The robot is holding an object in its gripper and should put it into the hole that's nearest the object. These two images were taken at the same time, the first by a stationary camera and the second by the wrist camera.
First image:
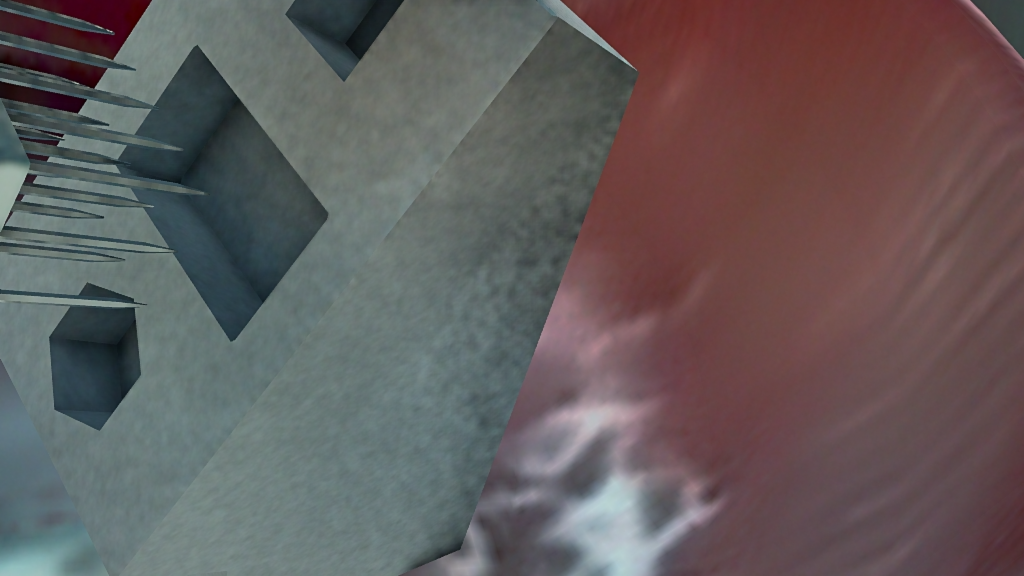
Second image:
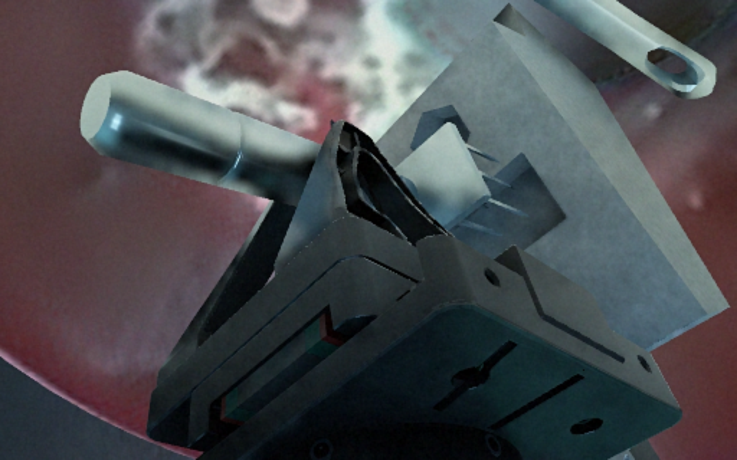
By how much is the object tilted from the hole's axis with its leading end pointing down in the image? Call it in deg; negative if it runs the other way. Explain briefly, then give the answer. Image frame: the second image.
Leading end at (464, 225)
50 mm back along its center line: (371, 195)
If it were straight, that would be at (373, 223)
The difference has a component of 27.2 px up in the image
At about 3.26 px/mm, that's 27.2 / 3.26 = 8.3 mm
Its rear end leans asin(8.3 / 50) = 10° that way, so its leading end points down in the image
Answer: 10
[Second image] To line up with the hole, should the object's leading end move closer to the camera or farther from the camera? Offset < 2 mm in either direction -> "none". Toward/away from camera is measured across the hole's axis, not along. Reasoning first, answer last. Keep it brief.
The second image: leading end at (464, 225), hole at (492, 225)
The first image: leading end at (130, 164), hole at (213, 187)
Let g be the gap along the axis, d the offset away from the second image's camera, and s the offset downward in the second image
s ≈ 0.2 mm
In the second image it looks 9.9 mm out along the axis: 0.51 g + 0.86 d = 9.9
In the first image it looks 14.3 mm out along the axis: 0.76 g - 0.27 d - 0.59 s = 14.3
Solving: g = 19.0 mm, d = 0.2 mm
Answer: none
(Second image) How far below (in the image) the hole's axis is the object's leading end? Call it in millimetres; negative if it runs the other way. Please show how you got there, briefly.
Leading end at (464, 225), hole at (492, 225)
Gap along the axis ≈ 19.0 mm
Pushed straight in, it lands at (491, 226)
Its miss has a component of 0.6 px down in the image
Scale that way ≈ 2.58 px/mm
Offset = 0.6 / 2.58 = 0.2 mm
Answer: 0.2
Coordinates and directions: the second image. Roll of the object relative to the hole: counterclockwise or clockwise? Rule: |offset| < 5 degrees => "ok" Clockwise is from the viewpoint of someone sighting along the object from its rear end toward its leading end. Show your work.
Across its leading end, its midline runs from (419, 259) to (514, 187)
Matched to the hole, that would run from (419, 260) to (513, 186)
So it's rolled about 1° clockwise
Answer: ok
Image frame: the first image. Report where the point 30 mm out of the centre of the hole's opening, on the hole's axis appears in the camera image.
(74, 148)
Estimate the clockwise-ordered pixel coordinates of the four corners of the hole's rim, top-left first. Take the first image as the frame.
(196, 43), (330, 215), (232, 344), (114, 163)
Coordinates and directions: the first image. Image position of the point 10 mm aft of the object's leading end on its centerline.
(74, 155)
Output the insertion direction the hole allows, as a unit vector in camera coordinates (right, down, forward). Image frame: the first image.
[0.54, 0.14, 0.83]
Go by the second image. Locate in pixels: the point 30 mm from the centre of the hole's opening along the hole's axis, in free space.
(447, 224)
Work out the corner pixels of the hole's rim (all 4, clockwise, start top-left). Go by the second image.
(428, 233), (522, 151), (567, 217), (464, 295)
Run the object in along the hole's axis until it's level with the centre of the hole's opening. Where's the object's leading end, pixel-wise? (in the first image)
(214, 188)
